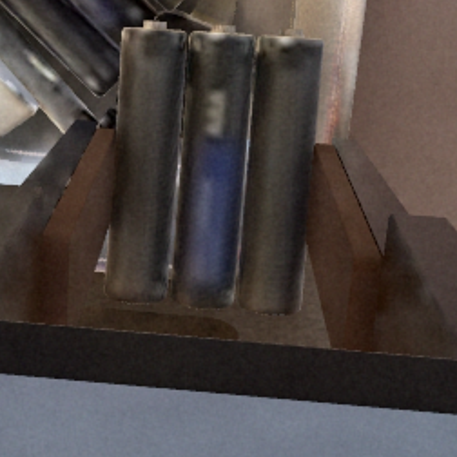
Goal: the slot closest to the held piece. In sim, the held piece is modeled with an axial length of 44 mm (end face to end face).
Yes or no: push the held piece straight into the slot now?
No. Swing the held piece's back end 14 deg towards the camera, pivoting on its leading end. Shift the held piece 9.3 mm left and 8.9 mm away from the camera. Then slide it straight in.
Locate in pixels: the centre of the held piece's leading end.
(201, 302)
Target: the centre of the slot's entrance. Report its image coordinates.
(144, 328)
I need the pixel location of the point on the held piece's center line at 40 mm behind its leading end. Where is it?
(220, 53)
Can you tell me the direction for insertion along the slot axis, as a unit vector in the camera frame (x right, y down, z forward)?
[-0.05, 0.93, 0.37]
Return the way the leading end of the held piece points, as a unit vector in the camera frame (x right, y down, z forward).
[-0.07, 0.99, 0.13]
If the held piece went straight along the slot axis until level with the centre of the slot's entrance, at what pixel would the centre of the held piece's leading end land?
(196, 362)
